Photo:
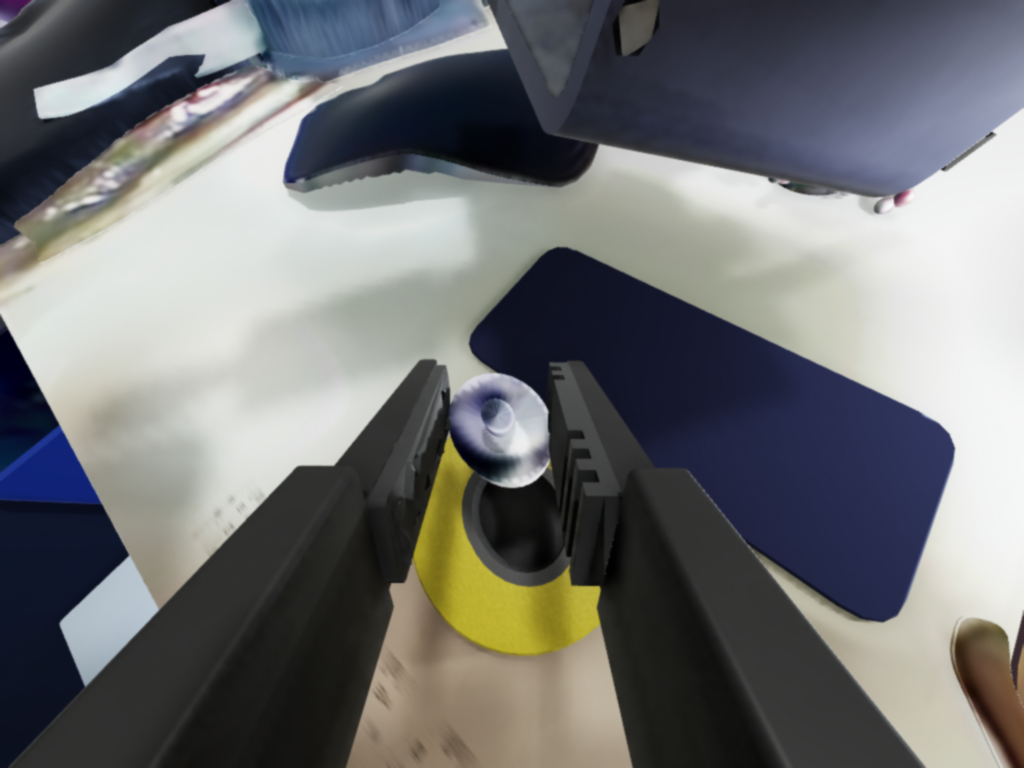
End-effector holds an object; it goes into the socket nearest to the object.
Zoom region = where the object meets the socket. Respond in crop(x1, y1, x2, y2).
crop(350, 300, 670, 620)
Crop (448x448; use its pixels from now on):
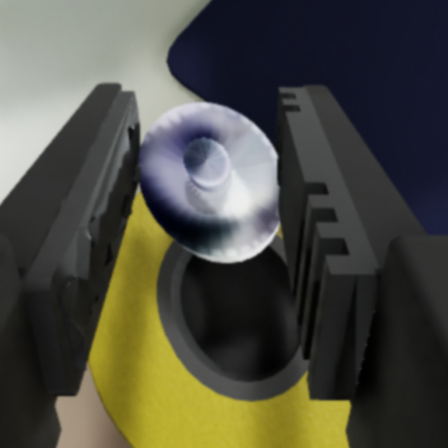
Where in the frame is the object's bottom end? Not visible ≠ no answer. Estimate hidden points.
(215, 189)
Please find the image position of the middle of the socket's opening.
(235, 300)
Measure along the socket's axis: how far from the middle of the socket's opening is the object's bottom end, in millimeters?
Hard to tell from nearly end-on: probably 24 to 35 mm. A side view would settle it.
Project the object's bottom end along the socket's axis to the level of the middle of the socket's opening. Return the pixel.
(231, 218)
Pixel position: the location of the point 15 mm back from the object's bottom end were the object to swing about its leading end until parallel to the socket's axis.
(200, 162)
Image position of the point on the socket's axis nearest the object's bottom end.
(219, 296)
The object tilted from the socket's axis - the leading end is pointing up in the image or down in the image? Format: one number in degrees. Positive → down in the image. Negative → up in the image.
-4.9
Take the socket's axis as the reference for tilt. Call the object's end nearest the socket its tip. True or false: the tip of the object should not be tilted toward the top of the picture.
True
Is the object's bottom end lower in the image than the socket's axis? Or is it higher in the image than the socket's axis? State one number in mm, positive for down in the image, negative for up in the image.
-16.8
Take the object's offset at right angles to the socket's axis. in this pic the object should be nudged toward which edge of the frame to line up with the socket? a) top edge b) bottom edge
b
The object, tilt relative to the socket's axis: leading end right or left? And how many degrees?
Left, 6.4°
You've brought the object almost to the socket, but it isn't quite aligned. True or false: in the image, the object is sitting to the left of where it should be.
True
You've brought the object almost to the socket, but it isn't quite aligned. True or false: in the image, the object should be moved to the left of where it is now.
False
